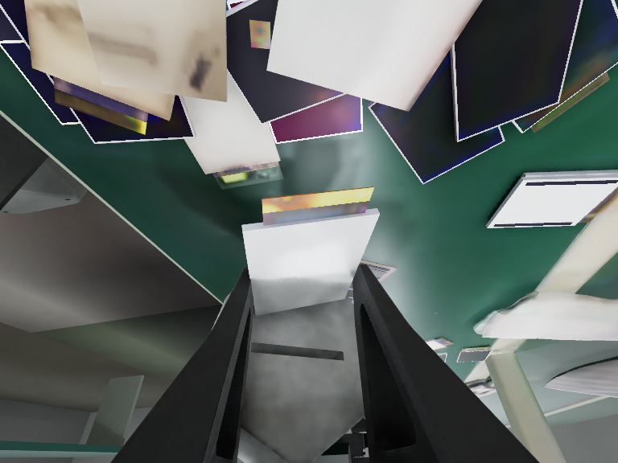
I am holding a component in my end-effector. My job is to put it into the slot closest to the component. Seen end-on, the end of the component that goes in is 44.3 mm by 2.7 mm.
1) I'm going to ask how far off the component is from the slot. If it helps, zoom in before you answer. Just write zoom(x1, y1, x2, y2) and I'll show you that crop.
zoom(200, 100, 560, 460)
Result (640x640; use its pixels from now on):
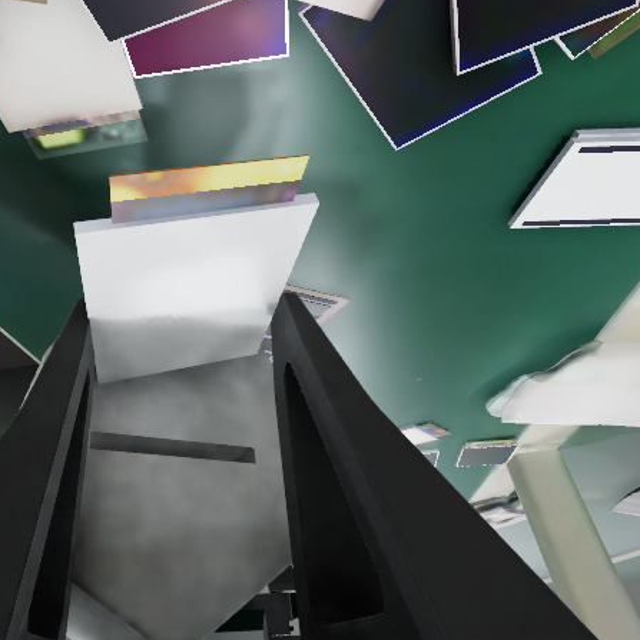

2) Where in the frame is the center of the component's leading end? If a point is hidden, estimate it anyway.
[179, 364]

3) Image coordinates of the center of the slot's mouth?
[177, 448]

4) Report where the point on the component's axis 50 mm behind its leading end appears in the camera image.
[197, 256]

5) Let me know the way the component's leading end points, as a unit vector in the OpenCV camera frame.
[-0.09, 0.62, 0.78]

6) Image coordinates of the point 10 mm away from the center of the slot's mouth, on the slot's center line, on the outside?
[192, 436]

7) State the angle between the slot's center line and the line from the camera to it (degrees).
27°

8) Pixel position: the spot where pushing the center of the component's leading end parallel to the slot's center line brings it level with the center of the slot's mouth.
[170, 374]

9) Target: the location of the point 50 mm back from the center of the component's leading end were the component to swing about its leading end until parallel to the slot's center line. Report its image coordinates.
[271, 264]

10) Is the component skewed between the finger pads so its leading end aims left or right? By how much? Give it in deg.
0°

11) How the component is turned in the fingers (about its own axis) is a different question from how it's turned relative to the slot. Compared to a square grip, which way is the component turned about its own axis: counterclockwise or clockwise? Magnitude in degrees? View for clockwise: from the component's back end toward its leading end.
counterclockwise, 11°

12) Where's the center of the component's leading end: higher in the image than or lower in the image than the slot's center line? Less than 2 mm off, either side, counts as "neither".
higher

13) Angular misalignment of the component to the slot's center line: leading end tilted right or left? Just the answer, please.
right

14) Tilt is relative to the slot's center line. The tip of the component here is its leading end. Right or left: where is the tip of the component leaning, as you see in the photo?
right

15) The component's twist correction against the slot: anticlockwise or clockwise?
The twist correction is clockwise.

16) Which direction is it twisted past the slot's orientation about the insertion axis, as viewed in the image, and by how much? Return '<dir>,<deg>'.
counterclockwise,12

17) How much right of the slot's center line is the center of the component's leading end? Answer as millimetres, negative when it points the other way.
-2.6

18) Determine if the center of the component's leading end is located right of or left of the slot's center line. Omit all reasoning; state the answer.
left
